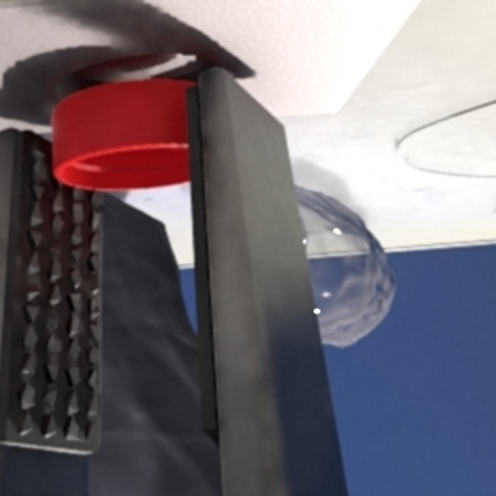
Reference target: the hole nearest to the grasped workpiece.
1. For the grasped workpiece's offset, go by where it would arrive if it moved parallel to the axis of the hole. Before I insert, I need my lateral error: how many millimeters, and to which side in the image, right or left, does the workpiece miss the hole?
2 mm, left

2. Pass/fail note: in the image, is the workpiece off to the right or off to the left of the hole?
Off to the left

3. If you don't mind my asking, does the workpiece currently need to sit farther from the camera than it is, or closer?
closer

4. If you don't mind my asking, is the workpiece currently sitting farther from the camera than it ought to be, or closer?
farther
